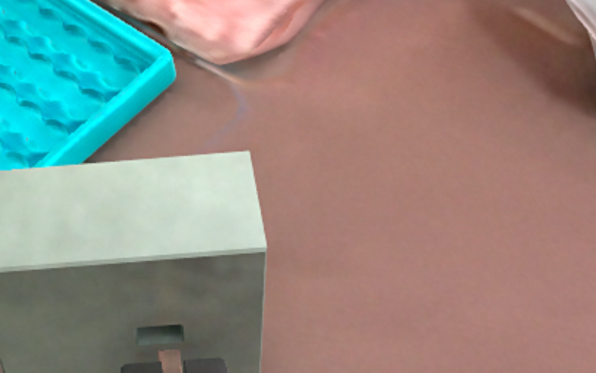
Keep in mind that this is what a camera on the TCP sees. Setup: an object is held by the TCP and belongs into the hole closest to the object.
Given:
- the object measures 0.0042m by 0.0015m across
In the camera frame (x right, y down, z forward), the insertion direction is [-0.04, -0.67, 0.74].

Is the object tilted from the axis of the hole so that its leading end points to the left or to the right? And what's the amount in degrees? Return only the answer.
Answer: 0°
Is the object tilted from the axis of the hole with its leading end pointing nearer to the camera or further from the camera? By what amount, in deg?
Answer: Nearer, 5°
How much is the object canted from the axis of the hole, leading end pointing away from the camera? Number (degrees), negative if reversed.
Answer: -5
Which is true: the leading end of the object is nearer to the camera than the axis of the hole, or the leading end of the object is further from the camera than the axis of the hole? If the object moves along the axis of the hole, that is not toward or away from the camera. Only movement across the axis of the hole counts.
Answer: Further
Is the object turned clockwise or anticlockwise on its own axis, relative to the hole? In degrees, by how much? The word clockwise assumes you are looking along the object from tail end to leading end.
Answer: Hard to tell from this view: probably between 17° clockwise and 13° anticlockwise. I'd look again from closer, or from another side.
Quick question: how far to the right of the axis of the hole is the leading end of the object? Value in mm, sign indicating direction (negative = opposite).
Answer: 1.5
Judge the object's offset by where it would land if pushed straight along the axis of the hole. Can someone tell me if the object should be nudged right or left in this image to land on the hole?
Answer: It should be nudged left.
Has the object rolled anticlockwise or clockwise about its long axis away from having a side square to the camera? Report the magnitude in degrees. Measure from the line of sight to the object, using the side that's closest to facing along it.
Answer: Unclear from this view: somewhere between 24° clockwise and 6° anticlockwise. A closer look or another angle would help.
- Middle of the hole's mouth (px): (159, 334)
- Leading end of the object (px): (168, 351)
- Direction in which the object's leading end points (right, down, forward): [-0.04, -0.74, 0.67]
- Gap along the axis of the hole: 1.4 mm
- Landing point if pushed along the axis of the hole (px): (168, 344)
